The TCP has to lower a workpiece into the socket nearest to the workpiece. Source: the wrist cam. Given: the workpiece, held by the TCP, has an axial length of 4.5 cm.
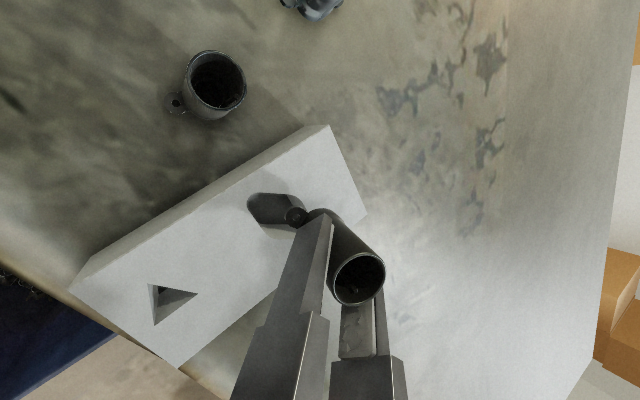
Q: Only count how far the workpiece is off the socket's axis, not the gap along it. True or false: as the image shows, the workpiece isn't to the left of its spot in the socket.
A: True

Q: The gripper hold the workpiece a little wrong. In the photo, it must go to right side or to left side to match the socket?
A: Left side

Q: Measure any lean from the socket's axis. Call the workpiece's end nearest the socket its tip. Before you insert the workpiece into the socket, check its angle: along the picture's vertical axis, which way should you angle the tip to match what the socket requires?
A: Down

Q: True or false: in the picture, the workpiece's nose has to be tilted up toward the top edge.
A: False

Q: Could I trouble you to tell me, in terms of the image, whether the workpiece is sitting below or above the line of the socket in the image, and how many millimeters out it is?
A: Below, 4 mm

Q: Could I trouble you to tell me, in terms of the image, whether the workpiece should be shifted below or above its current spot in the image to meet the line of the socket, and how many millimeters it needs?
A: Above, 4 mm

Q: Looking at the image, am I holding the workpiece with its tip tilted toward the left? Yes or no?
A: No

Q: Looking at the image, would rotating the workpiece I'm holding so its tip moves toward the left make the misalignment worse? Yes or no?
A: No
